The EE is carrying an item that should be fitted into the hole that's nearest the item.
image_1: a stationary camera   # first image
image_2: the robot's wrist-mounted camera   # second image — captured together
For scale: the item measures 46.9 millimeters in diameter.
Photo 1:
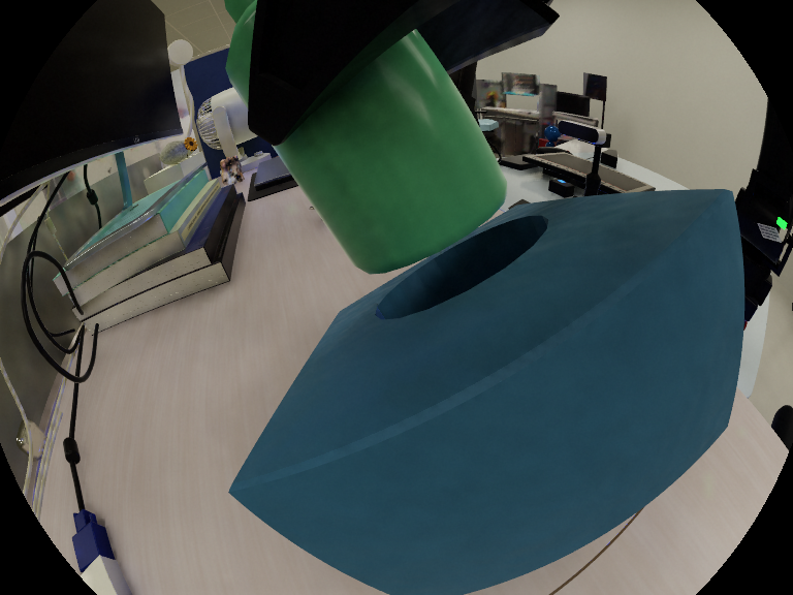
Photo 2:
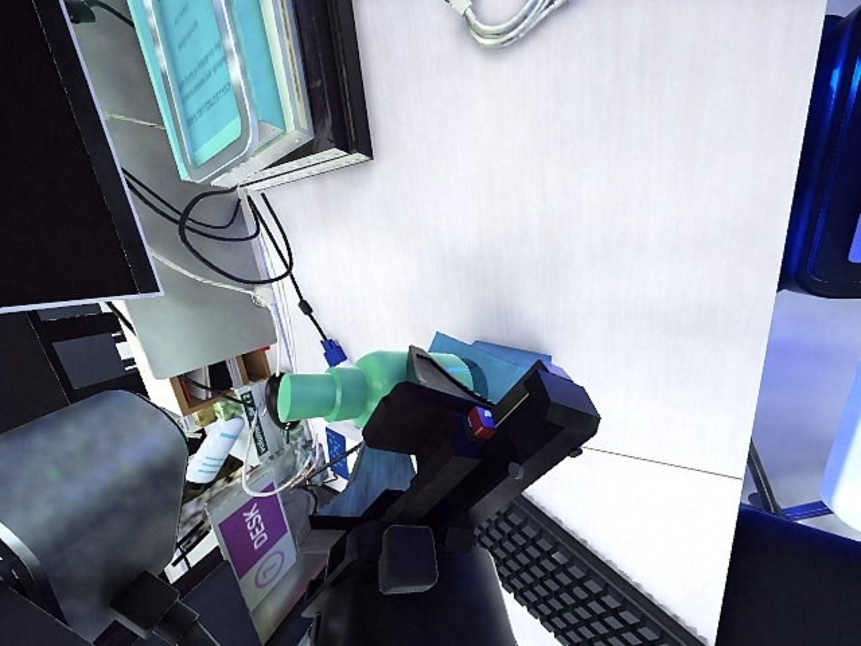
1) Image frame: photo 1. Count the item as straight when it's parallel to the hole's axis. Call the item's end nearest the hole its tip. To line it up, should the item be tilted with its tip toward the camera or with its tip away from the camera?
Tilt it 11.2° with its tip toward the camera.

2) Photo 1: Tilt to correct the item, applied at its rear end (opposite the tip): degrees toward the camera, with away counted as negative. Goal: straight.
-11.2°

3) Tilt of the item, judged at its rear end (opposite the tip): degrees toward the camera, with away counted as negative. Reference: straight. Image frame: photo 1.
11.2°

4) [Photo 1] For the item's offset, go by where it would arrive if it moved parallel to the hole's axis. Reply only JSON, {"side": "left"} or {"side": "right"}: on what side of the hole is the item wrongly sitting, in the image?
{"side": "left"}

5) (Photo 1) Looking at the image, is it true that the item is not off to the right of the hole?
Yes

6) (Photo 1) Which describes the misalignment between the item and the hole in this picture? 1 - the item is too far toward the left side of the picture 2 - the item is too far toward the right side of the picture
1

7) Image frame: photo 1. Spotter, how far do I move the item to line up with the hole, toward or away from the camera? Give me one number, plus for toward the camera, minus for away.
+2.8 mm

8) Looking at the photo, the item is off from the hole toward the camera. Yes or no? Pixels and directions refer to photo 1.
No

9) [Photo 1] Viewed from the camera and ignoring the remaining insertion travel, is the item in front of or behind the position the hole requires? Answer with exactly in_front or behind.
behind
